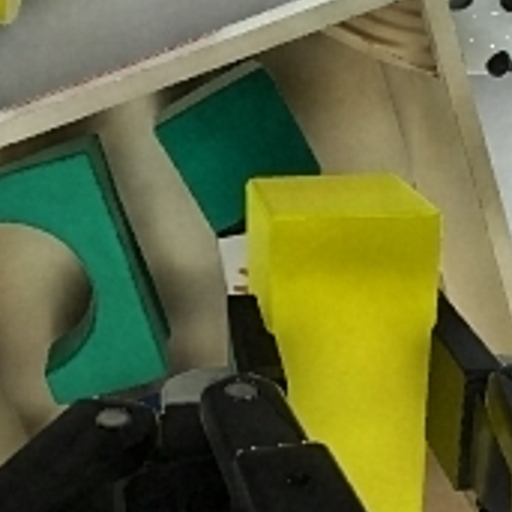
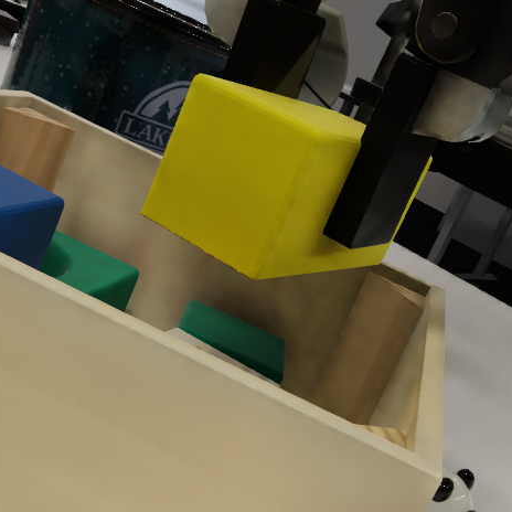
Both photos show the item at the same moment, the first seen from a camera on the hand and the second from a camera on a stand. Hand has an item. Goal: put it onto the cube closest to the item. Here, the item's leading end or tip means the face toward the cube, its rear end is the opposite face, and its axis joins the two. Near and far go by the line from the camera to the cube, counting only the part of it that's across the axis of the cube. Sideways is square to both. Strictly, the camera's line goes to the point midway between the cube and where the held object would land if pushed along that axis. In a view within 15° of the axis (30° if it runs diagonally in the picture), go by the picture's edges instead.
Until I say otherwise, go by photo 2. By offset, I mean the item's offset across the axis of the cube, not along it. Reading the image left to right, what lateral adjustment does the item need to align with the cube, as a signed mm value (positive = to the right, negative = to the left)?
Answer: -2.7 mm
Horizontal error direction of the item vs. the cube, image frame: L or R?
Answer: R
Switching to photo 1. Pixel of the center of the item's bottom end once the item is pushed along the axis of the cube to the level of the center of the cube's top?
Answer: [296, 272]
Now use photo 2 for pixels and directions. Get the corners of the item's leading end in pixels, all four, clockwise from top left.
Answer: [136, 212], [284, 212], [381, 265], [255, 283]
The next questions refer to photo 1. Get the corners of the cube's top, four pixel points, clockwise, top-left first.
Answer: [215, 237], [345, 212], [363, 332], [238, 356]
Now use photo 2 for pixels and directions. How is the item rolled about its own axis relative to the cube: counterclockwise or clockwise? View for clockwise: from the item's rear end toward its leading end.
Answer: Clockwise
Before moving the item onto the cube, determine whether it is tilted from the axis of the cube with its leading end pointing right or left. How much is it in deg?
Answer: Right, 1°
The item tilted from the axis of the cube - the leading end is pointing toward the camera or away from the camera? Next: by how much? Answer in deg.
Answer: Away, 2°
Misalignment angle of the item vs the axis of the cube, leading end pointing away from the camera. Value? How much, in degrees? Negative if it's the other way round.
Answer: 2
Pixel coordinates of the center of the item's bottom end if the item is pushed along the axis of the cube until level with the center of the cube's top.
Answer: [216, 369]
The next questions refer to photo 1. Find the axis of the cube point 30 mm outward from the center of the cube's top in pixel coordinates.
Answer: [310, 330]
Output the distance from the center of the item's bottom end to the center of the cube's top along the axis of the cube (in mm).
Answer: 32.0 mm
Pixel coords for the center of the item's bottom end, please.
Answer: [319, 318]
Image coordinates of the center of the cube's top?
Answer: [290, 286]
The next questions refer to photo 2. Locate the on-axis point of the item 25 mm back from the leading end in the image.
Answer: [317, 133]
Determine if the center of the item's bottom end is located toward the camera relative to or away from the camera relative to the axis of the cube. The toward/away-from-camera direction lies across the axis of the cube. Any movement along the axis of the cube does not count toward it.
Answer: Away
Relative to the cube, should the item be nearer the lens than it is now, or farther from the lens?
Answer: Nearer
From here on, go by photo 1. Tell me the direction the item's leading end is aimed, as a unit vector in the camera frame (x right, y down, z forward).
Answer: [-0.03, -0.33, 0.94]
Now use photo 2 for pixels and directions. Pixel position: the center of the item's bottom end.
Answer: [272, 242]
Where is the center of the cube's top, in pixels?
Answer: [203, 368]
